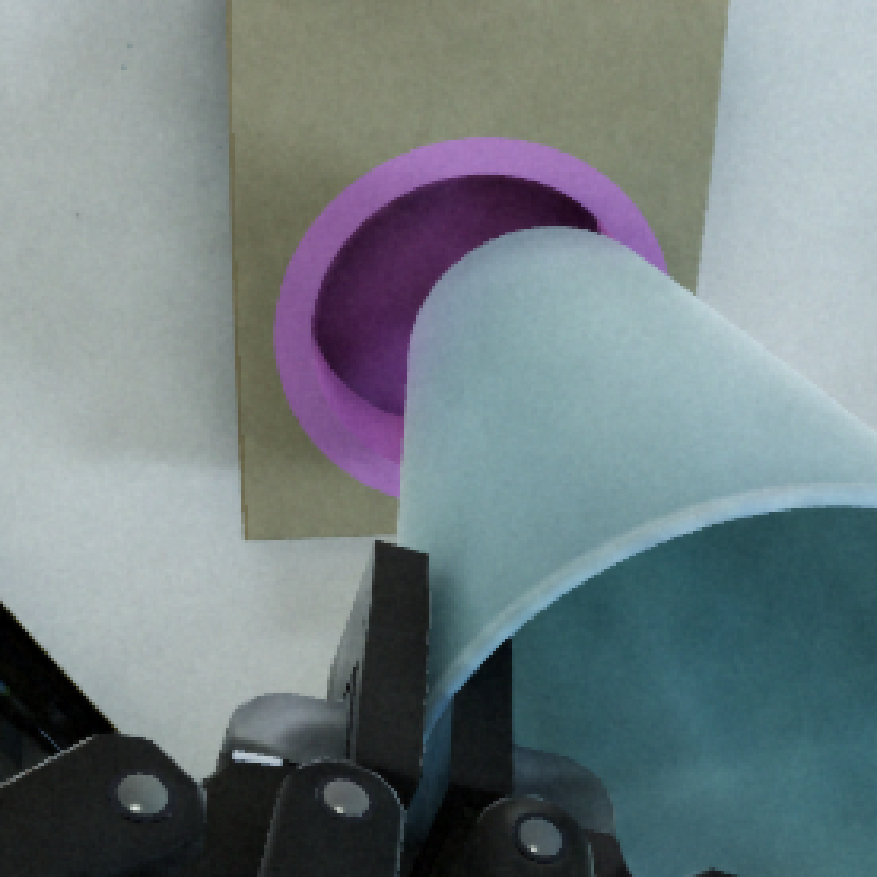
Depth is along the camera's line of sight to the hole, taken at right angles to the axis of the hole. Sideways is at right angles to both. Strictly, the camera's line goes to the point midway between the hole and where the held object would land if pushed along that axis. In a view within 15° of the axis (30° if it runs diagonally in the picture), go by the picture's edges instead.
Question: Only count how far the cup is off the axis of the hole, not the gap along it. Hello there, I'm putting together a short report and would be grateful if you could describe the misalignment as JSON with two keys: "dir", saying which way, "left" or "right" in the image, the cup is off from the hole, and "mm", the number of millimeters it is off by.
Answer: {"dir": "right", "mm": 10.4}
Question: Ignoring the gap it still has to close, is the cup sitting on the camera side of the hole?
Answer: No
